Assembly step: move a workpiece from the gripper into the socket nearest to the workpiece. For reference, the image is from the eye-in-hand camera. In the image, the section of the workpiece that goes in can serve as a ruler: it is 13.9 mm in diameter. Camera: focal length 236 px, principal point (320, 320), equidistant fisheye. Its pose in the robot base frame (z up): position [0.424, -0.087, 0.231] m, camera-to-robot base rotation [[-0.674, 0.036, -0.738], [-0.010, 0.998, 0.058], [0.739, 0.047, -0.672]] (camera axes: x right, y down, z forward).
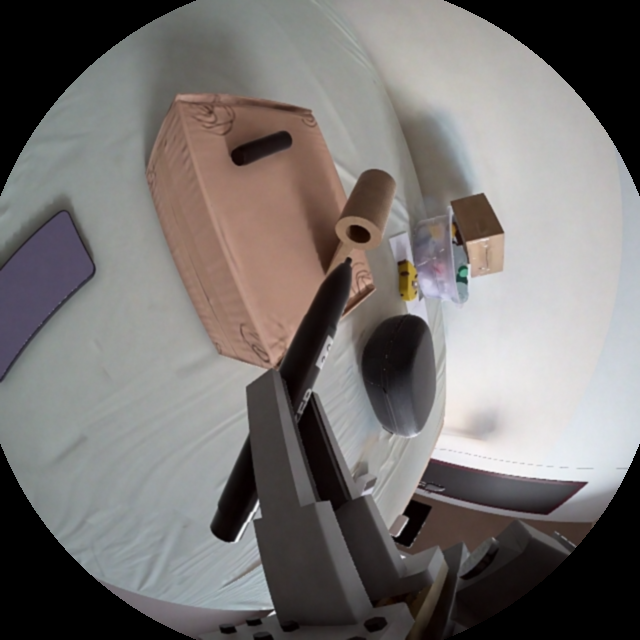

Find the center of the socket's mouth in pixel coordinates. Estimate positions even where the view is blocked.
(358, 234)
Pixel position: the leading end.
(350, 257)
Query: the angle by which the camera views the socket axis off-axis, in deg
48
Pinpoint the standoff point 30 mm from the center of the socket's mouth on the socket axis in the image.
(341, 275)
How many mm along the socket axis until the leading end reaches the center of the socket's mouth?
23.1 mm
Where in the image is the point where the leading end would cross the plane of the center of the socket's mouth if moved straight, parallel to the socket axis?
(362, 225)
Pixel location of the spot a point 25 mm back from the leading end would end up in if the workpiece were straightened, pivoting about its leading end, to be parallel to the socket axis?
(333, 300)
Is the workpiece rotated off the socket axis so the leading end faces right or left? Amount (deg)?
2° right
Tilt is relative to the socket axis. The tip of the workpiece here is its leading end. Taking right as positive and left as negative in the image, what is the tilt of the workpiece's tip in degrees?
2°
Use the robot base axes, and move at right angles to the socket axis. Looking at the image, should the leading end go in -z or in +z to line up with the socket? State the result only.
-z
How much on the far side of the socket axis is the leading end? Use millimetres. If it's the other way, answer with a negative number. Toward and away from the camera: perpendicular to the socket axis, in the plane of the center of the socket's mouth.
-7.9
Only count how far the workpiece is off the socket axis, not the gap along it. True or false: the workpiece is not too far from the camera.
True
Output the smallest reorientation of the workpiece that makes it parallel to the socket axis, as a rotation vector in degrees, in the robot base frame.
[0, 0, 3]
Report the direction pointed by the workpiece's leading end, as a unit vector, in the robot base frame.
[-0.56, -0.83, 0.00]
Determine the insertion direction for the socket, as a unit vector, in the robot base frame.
[-0.51, -0.86, 0.00]
